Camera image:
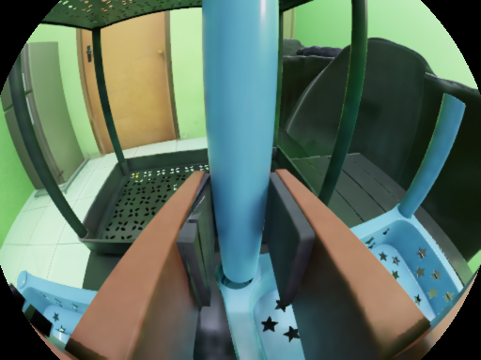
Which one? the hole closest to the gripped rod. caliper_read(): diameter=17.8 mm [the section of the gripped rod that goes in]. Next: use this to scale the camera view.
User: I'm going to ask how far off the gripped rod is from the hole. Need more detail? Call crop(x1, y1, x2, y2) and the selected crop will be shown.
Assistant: crop(140, 160, 300, 320)
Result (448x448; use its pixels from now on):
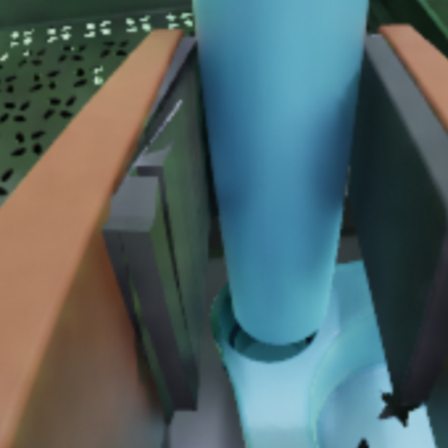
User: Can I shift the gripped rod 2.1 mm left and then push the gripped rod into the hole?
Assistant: Not yet. Swing the gripped rod's upper end 8° closer to the camera, pivoting on its bottom. Then make that move, and slide it straight in.
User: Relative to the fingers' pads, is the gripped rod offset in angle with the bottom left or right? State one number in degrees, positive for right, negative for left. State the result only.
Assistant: 0
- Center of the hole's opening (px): (269, 316)
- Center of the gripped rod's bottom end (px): (280, 307)
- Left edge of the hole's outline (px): (219, 315)
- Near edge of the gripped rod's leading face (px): (281, 347)
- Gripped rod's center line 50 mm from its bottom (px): (280, 85)
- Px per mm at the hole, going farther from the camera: 4.5
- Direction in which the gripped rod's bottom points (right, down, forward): [0.00, 0.88, 0.48]
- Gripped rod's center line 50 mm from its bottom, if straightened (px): (282, 123)
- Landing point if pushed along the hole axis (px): (280, 314)
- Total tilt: 8°
